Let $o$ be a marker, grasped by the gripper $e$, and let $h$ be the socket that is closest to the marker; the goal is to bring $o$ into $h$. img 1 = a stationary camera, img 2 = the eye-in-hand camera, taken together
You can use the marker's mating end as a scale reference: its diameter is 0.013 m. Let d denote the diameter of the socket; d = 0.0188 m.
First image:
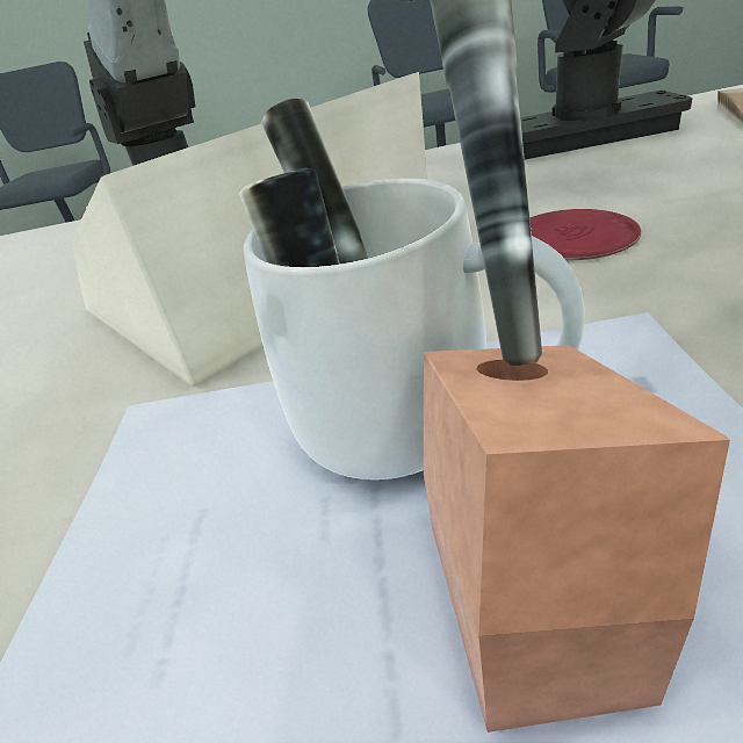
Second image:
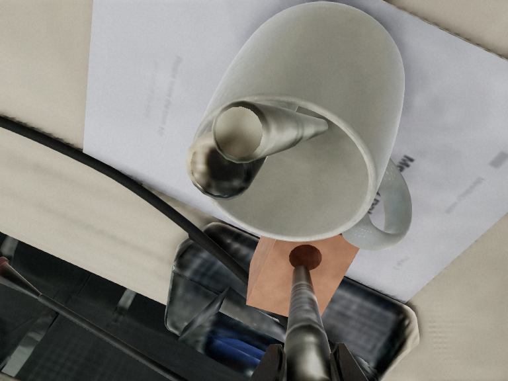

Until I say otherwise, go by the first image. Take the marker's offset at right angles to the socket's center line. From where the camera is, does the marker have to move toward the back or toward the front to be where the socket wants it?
back

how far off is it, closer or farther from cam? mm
closer, 7 mm

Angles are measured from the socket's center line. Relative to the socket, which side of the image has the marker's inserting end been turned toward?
Right

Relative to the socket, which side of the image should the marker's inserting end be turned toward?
Left

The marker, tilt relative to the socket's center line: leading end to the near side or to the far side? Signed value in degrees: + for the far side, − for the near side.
-12
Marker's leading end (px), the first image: [523, 363]
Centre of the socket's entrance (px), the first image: [511, 369]
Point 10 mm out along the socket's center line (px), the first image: [513, 333]
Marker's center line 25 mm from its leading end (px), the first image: [509, 267]
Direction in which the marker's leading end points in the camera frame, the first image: [0.16, 0.99, 0.05]
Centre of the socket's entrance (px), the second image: [305, 257]
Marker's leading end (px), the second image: [301, 272]
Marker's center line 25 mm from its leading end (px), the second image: [302, 290]
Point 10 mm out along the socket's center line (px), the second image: [306, 268]
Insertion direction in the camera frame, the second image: [0.05, -0.48, 0.88]
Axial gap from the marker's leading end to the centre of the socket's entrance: 4 mm
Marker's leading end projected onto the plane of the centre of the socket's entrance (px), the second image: [300, 268]
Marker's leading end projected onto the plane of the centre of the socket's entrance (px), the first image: [522, 378]

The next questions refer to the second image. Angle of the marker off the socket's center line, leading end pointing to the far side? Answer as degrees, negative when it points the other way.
+17
